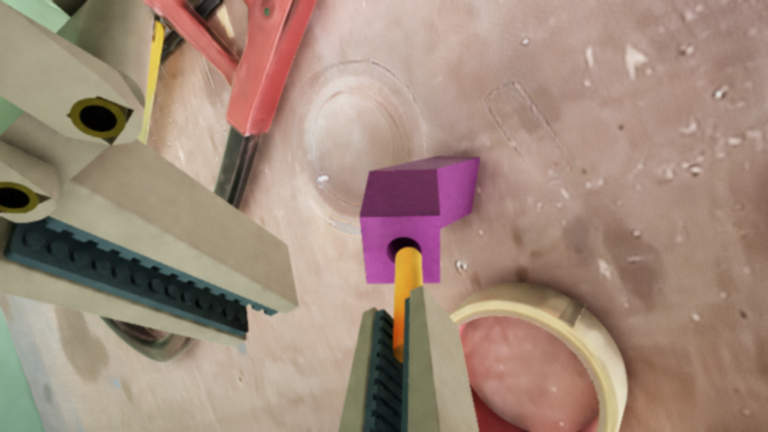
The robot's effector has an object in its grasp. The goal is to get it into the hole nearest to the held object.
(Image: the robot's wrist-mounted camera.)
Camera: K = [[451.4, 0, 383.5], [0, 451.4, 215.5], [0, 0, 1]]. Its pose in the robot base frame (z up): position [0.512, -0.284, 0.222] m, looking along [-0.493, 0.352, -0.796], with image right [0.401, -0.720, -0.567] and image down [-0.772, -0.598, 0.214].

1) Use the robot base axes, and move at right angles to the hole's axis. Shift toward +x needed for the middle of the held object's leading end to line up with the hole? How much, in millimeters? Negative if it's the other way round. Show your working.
Move to the right ≈ -1.7 mm, along [0.39, -0.76, -0.51]
Move away from the viewer ≈ 3.0 mm, along [-0.92, -0.33, -0.22]
x: -1.7 × 0.39 + 3.0 × -0.92 = -3.4 mm
Answer: -3.4

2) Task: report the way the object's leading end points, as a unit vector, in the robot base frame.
[0.05, 0.60, -0.80]

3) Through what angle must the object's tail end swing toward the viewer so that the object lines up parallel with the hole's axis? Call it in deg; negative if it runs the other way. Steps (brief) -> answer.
If it were straight, the object would be seen about 36° from end-on
It's seen about 39° from end-on
Its tail end leans 39 - 36 = 3° away from the viewer, so its leading end points toward the viewer
Answer: 3

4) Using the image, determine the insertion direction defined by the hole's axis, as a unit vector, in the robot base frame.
[0.00, 0.56, -0.83]

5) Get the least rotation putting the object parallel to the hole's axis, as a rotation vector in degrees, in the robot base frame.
[-3, 2, 2]

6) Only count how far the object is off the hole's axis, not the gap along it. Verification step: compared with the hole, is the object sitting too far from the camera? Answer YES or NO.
NO

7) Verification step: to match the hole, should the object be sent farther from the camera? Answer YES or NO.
YES

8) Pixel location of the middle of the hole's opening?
(403, 251)

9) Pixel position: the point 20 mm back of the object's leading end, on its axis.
(408, 293)

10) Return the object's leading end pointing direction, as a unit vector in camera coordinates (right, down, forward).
[0.04, -0.57, 0.82]

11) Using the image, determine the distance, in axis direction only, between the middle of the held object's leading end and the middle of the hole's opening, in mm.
4.9 mm

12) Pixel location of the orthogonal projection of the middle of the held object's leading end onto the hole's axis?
(403, 259)

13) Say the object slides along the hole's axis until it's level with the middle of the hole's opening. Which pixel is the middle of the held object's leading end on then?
(408, 245)

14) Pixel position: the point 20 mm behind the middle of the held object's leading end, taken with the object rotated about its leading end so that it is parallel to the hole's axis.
(407, 289)
